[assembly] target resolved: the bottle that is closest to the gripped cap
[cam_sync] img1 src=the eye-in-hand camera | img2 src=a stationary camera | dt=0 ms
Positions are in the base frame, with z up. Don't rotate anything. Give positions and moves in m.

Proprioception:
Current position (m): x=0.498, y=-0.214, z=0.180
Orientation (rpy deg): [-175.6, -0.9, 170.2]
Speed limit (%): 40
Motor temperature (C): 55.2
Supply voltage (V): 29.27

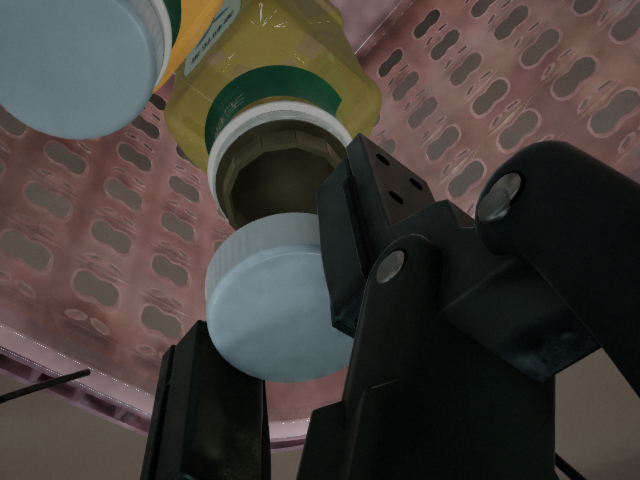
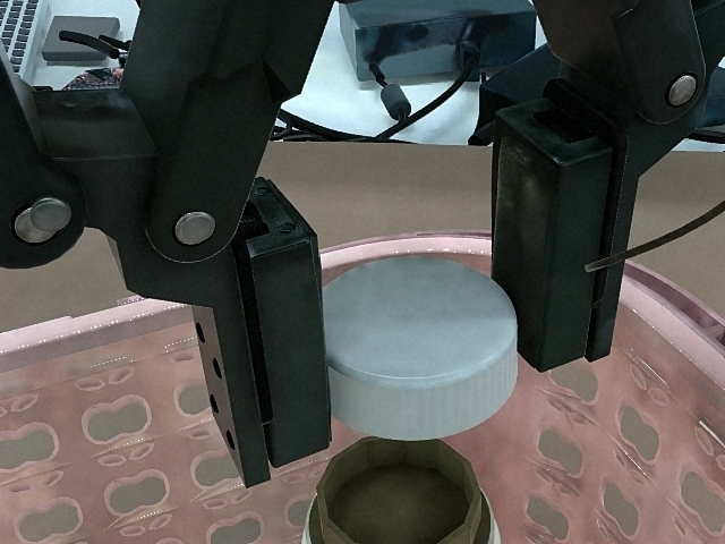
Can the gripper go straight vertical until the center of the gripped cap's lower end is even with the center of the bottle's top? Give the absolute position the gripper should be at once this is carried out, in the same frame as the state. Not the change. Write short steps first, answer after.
Now at x=0.498, y=-0.214, z=0.180
Move by x=0.000, y=0.000, z=-0.029
x: 0.498 + 0.000 = 0.498
y: -0.214 + 0.000 = -0.214
z: 0.180 - 0.029 = 0.151
=> x=0.498, y=-0.214, z=0.151
